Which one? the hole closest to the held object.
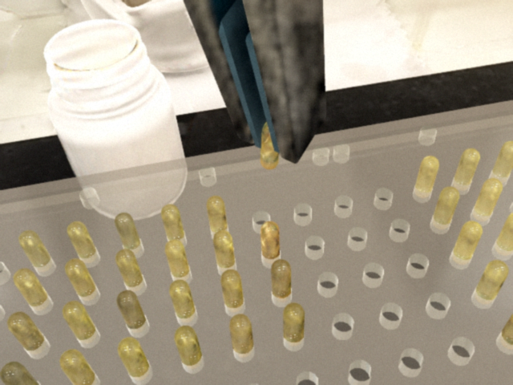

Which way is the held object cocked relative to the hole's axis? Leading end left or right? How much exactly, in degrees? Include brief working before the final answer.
Leading end at (269, 166)
10 mm back along its center line: (270, 145)
If it were straight, that would be at (268, 144)
The difference has a component of 1.9 px right
At about 3.18 px/mm, that's 1.9 / 3.18 = 0.6 mm
Its top leans asin(0.6 / 10) = 3° that way, so its leading end points left
So: left, 3°
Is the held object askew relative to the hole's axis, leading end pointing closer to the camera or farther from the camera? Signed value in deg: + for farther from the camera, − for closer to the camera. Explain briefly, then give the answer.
If it were straight, the held object would be seen about 46° from end-on
It's seen about 43° from end-on
Its top leans 46 - 43 = 3° closer to the camera, so its leading end points farther from the camera
So: 3
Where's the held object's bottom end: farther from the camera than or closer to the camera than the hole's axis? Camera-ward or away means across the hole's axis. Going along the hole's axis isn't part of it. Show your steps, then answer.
Leading end at (269, 166), hole at (261, 217)
Gap along the axis ≈ 22.5 mm
Pushed straight in, it lands at (271, 211)
Its miss has a component of 5.8 px farther from the camera
Scale that way ≈ 2.12 px/mm
Offset = 5.8 / 2.12 = 2.7 mm
So: farther
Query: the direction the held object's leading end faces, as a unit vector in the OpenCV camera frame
[-0.01, 0.64, 0.77]
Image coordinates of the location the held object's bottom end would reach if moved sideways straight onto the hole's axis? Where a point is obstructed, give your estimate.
(258, 173)
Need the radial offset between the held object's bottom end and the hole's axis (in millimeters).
4.6 mm
